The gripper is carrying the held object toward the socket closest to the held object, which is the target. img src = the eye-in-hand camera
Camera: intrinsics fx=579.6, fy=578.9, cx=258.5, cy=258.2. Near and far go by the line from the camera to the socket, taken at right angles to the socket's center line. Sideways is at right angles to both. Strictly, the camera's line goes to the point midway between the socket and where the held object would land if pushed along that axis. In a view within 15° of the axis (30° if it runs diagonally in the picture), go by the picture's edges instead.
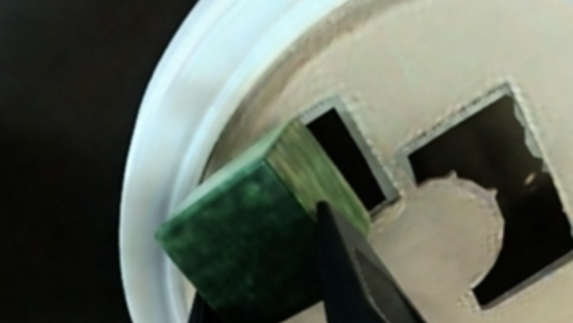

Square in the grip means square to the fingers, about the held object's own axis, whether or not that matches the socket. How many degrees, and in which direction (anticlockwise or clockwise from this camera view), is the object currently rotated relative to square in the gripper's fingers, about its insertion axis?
2°, clockwise
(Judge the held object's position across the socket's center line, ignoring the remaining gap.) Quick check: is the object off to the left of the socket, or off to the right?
It's off to the left.
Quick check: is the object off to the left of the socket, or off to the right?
It's off to the left.
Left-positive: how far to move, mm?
-6.8 mm
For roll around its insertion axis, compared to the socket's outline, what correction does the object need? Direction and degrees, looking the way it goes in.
Clockwise 4°
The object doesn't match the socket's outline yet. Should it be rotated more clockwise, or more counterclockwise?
It should be rotated more clockwise.
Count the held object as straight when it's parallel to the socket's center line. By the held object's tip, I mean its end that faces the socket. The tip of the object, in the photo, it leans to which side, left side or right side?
right
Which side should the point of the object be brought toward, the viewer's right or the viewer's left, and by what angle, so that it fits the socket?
The viewer's left, 20°
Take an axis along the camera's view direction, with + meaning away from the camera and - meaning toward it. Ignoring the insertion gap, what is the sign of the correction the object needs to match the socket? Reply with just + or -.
+
